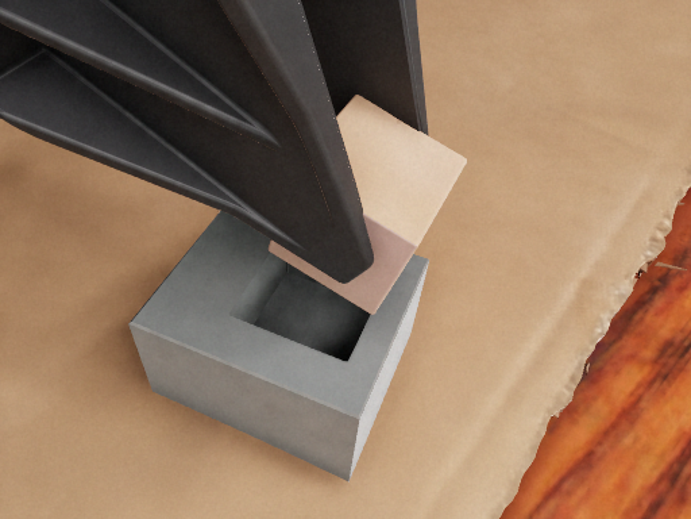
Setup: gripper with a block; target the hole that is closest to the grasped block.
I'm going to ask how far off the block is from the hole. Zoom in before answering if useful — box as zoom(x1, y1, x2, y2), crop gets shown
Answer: zoom(140, 130, 500, 490)
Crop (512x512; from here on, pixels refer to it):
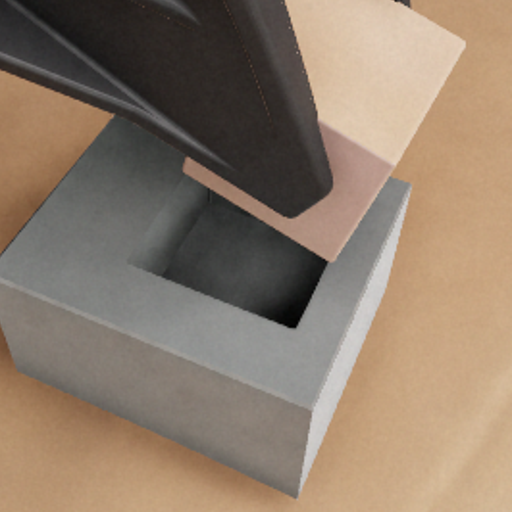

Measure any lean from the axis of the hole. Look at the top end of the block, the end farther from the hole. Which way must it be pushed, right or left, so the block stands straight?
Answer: Left

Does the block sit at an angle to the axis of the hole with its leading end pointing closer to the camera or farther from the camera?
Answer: farther

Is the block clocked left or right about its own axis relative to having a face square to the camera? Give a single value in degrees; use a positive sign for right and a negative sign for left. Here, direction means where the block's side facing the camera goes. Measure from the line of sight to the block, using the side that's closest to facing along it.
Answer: -7

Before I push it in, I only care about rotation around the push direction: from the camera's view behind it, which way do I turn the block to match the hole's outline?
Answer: Counterclockwise

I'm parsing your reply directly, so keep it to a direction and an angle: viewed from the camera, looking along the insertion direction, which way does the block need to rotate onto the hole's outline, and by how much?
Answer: counterclockwise 4°

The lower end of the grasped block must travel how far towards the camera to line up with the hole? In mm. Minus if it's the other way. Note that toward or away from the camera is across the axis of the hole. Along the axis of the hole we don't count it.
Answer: 10.5
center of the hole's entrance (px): (247, 227)
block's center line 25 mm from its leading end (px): (340, 66)
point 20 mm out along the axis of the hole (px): (251, 146)
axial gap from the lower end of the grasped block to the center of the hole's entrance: 6.4 mm
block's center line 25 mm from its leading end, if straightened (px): (306, 46)
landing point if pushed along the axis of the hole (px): (293, 184)
